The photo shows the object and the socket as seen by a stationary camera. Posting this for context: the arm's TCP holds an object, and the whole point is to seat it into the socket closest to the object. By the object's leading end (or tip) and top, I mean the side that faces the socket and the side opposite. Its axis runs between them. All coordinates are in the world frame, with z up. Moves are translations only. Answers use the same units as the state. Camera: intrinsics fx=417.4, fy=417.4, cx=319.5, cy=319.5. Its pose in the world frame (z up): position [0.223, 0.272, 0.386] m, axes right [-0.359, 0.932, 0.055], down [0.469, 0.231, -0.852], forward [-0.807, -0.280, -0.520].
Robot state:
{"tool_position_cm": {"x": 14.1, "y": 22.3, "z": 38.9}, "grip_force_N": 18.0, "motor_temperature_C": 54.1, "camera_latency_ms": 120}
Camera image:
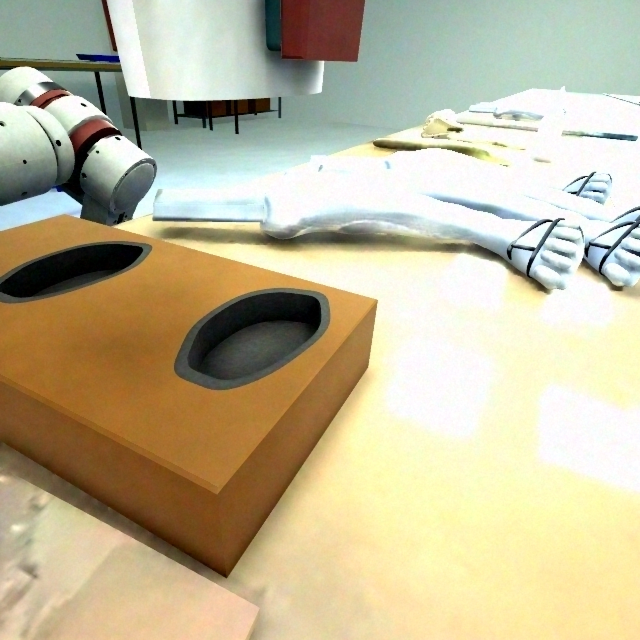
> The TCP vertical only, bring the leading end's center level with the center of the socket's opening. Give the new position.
{"x": 14.1, "y": 22.3, "z": 33.0}
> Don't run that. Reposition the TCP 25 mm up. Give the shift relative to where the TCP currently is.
{"x": 0.0, "y": 0.0, "z": 2.5}
